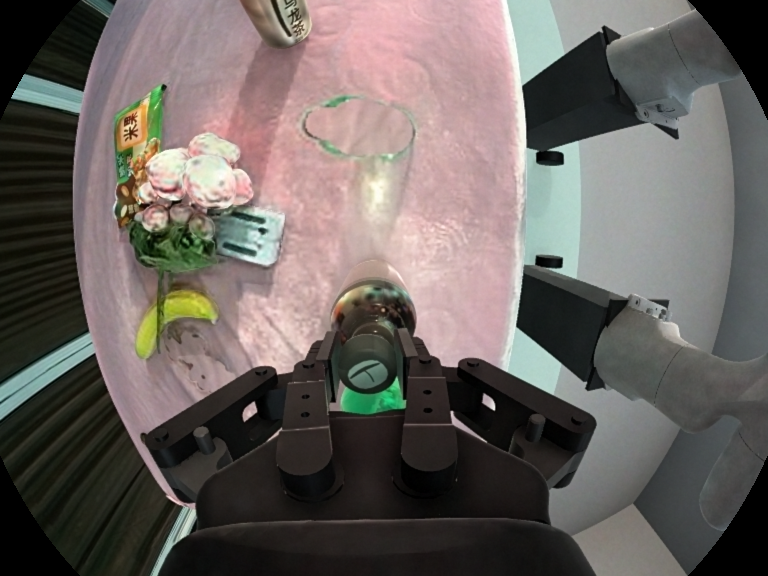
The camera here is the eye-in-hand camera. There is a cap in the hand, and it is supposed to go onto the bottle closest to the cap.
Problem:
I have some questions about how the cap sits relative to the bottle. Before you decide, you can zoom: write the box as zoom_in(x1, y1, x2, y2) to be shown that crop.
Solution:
zoom_in(330, 280, 440, 390)
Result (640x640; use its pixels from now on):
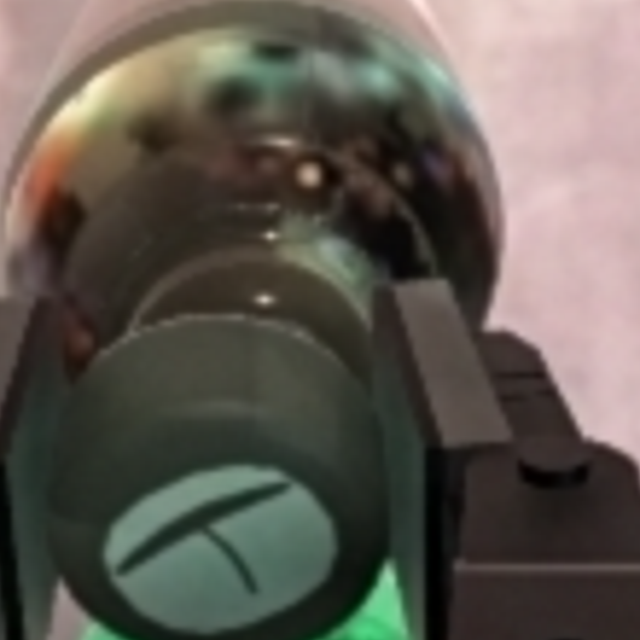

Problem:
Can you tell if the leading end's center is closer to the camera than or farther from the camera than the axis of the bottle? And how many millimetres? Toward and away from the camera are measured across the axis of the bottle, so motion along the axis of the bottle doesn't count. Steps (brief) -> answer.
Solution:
Leading end at x=219, y=443, bottle at x=250, y=410
Gap along the axis ≈ 12.8 mm
Pushed straight on, it lands at x=219, y=383
Its miss has a component of 27.2 px closer to the camera
Scale that way ≈ 9.19 px/mm
Offset = 27.2 / 9.19 = 3.0 mm
Answer: 3.0 mm closer

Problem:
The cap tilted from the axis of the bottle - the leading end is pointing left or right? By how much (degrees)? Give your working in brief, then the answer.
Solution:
Leading end at x=219, y=443
10 mm back along its center line: x=221, y=512
If it were straight, that would be at x=220, y=497
The difference has a component of 0.8 px right
At about 11.8 px/mm, that's 0.8 / 11.8 = 0.1 mm
Its tail end leans asin(0.1 / 10) = 1° that way, so its leading end points left
Answer: 1° left

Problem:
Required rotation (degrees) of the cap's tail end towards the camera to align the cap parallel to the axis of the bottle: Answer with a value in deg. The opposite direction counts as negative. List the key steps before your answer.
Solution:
Leading end at x=219, y=443
10 mm back along its center line: x=221, y=512
If it were straight, that would be at x=220, y=497
The difference has a component of 15.5 px farther from the camera
At about 10.15 px/mm, that's 15.5 / 10.15 = 1.5 mm
Its tail end leans asin(1.5 / 10) = 9° that way, so its leading end points closer to the camera
Answer: +9

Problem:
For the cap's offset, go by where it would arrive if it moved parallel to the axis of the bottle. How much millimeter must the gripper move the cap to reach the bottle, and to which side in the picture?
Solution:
3.0 mm to the right

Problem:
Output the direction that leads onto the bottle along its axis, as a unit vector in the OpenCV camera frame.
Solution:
[-0.06, -0.24, 0.97]

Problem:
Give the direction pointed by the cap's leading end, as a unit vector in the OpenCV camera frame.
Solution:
[-0.06, -0.38, 0.92]
